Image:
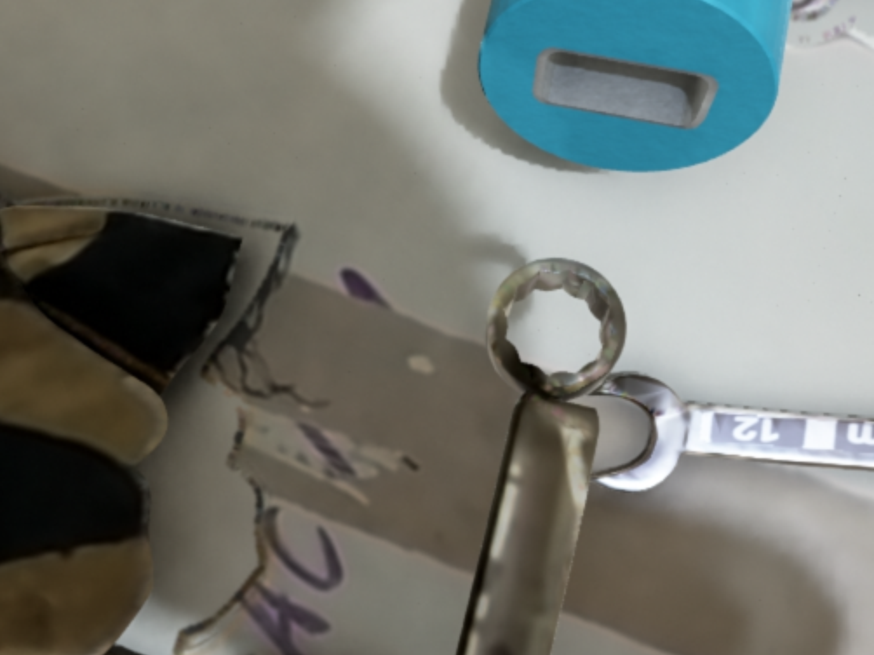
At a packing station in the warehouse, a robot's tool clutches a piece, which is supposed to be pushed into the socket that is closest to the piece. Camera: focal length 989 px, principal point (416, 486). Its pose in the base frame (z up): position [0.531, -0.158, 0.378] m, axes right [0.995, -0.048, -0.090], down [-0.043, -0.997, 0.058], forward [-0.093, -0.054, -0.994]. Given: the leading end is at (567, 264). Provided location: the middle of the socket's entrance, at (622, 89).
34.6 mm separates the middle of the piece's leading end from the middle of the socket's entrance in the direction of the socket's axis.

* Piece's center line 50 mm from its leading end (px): (503, 567)

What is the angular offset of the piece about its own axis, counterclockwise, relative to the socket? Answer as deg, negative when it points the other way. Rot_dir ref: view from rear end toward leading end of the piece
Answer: -2

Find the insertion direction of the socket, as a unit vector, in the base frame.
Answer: [0.23, 0.93, -0.29]
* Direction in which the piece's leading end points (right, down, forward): [0.22, -0.97, 0.14]

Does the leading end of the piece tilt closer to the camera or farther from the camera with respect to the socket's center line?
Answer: Closer

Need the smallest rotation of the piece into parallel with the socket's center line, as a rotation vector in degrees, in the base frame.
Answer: [-4, 1, 0]

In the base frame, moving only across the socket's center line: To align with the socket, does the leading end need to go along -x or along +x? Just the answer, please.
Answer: +x
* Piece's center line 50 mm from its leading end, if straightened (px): (507, 565)

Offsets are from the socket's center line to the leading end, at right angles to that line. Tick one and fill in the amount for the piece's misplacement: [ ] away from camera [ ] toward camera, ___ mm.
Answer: Toward camera, 2.0 mm
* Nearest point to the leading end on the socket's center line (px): (586, 273)
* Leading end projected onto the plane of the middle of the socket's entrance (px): (604, 79)
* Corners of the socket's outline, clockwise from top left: (547, 49), (713, 78), (691, 127), (538, 100)
